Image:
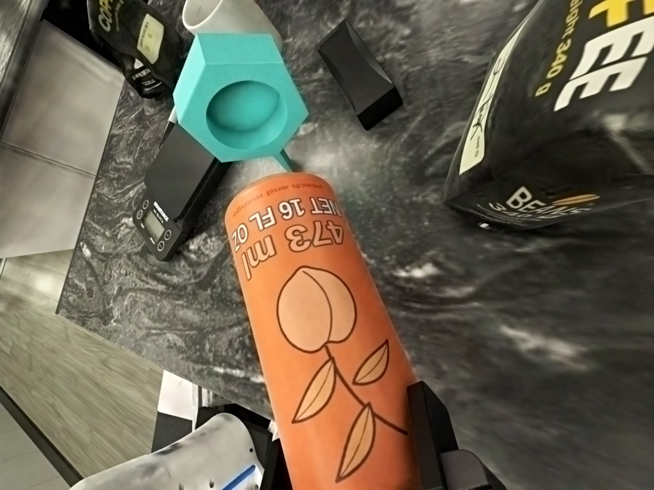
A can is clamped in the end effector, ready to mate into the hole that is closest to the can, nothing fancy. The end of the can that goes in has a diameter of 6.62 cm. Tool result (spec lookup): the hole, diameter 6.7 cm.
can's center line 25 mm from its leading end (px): (289, 234)
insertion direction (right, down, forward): [-0.34, -0.85, 0.40]

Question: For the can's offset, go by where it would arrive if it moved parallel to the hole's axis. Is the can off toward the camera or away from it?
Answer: toward
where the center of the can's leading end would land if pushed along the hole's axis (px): (239, 89)
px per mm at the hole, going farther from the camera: 1.0
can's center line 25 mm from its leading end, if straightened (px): (289, 233)
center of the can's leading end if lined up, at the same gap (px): (283, 221)

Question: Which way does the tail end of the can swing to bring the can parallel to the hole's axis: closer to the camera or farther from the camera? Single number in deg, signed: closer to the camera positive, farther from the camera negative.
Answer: 2

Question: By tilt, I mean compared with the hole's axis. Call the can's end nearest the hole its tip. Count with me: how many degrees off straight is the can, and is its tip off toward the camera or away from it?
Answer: 2 degrees, toward the camera.
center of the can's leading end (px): (277, 199)
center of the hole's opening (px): (248, 118)
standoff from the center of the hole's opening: 104.2 mm
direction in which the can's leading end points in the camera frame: [-0.34, -0.86, 0.37]
